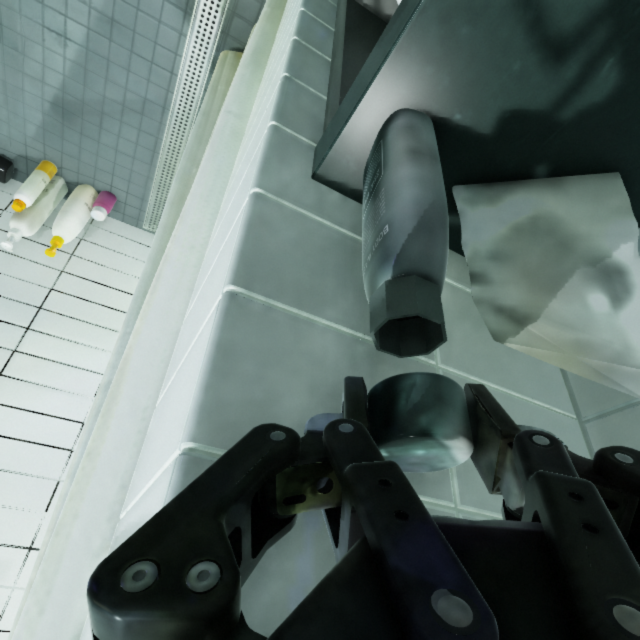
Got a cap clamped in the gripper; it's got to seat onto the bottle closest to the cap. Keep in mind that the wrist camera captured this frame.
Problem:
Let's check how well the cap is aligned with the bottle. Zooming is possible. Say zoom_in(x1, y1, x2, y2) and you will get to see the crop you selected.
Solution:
zoom_in(270, 250, 520, 500)
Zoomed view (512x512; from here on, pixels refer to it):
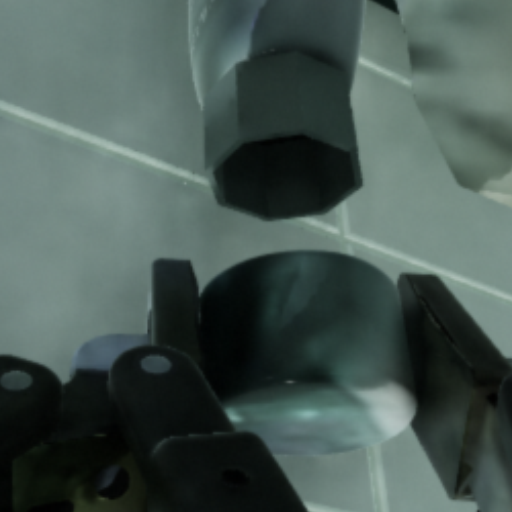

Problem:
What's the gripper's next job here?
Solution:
Move the cap 3 mm toward the viewer. Then push it straight on.
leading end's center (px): (295, 296)
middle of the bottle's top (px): (285, 178)
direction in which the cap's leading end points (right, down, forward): [0.05, -0.79, 0.61]
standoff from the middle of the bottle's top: 25 mm
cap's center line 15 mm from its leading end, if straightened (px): (302, 375)
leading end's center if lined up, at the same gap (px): (294, 289)
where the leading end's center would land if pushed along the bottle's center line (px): (285, 186)
